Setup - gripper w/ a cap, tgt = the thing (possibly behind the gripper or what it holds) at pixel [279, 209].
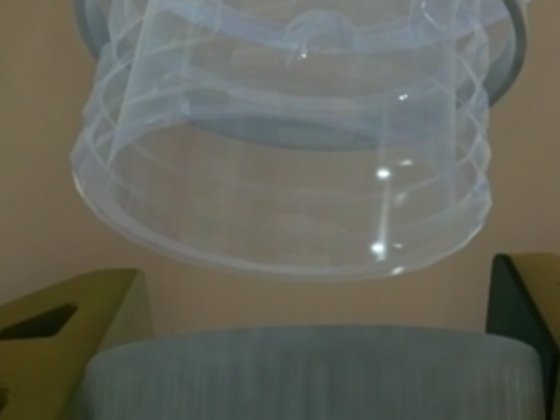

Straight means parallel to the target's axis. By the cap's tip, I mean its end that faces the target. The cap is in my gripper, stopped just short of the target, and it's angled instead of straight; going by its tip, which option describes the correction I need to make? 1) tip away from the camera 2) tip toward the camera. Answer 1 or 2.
1
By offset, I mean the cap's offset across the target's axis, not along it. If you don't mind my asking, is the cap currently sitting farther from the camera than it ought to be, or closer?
farther
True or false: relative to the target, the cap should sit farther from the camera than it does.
False
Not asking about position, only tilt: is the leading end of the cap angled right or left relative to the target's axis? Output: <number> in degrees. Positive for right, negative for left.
-6
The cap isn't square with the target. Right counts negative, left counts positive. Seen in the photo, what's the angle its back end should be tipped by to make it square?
6°
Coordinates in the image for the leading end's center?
[315, 365]
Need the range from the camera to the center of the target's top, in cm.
6.8 cm
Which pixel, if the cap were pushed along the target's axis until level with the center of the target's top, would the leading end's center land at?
[321, 296]
